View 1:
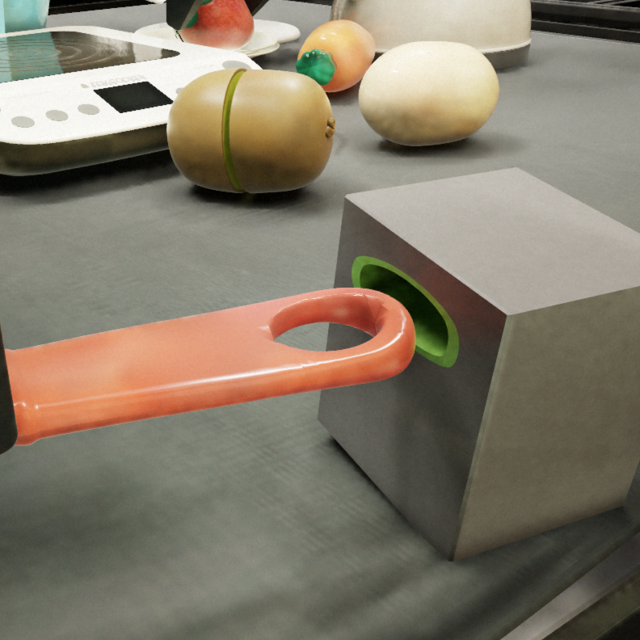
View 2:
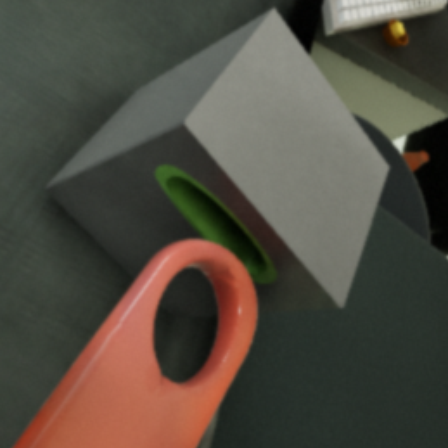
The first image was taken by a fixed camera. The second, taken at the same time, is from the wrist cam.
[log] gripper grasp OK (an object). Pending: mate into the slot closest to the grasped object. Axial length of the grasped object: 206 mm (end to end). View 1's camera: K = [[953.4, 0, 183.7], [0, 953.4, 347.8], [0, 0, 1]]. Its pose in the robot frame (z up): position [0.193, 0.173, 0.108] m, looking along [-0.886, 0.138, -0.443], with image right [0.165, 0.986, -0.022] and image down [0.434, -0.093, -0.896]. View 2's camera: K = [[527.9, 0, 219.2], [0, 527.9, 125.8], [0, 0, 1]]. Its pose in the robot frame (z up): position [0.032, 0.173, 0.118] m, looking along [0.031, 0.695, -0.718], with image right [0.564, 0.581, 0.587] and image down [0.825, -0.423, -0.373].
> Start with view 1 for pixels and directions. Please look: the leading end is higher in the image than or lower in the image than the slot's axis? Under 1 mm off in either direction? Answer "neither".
Lower

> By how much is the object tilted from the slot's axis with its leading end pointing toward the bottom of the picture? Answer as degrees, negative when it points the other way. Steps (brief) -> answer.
Leading end at [402, 320]
50 mm back along its center line: [117, 379]
If it were straight, that would be at [119, 382]
The difference has a component of 3.6 px toward the top of the picture
At about 6.71 px/mm, that's 3.6 / 6.71 = 0.5 mm
Its rear end leans asin(0.5 / 50) = 1° that way, so its leading end points toward the bottom of the picture
Answer: +1

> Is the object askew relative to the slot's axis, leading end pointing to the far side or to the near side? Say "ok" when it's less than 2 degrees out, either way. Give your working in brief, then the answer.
Leading end at [402, 320]
50 mm back along its center line: [117, 379]
If it were straight, that would be at [119, 382]
The difference has a component of 2.1 px to the far side
At about 1.84 px/mm, that's 2.1 / 1.84 = 1.1 mm
Its rear end leans asin(1.1 / 50) = 1° that way, so its leading end points to the near side
Answer: ok

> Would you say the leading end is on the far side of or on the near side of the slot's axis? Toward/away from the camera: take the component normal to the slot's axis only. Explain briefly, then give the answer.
View 1: leading end at [402, 320], slot at [401, 305]
View 2: leading end at [229, 259], slot at [218, 226]
Let g be the gap along the axis, d the offset away from view 1's camera, and s the offset downward in view 1
s ≈ 2.6 mm
In view 1 it looks 0.3 mm out along the axis: 0.84 g + 0.55 d - 0.01 s = 0.3
In view 2 it looks 4.7 mm across the axis (right is positive): -0.99 d + 0.11 s = 4.7
Solving: g = 3.3 mm, d = -4.5 mm
Answer: Near side
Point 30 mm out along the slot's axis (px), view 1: [245, 338]
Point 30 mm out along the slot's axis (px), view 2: [129, 376]
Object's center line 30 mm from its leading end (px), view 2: [138, 416]
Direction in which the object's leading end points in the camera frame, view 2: [0.45, -0.59, 0.67]
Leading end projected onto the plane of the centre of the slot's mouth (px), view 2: [236, 245]
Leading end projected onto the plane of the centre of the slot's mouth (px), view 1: [419, 317]

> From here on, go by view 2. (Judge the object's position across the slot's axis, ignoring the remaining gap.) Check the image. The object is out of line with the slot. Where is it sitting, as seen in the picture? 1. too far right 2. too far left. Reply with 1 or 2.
1

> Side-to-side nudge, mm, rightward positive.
-4.7 mm
